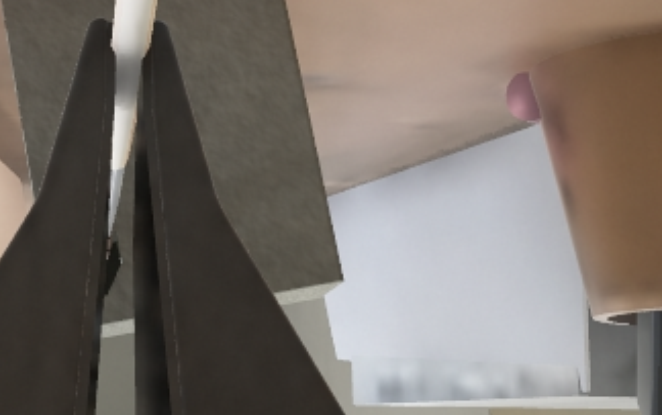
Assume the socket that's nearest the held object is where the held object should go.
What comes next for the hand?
Swing the held object's tail end 3° to the left and 9° toward the bottom of the picture, pivoting on its leading end. Shift the held object 2.5 mm toward the bottom of the picture. Then push it straight in.
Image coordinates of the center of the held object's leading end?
[104, 242]
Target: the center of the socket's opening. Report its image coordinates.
[101, 263]
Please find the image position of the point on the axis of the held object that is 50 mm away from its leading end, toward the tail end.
[118, 135]
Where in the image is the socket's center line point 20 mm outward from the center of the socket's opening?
[99, 249]
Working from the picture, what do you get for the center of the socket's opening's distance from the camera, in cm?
26.0 cm
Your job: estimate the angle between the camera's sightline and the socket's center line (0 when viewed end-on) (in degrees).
6°
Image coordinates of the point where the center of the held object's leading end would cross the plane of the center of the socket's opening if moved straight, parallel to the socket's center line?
[105, 248]
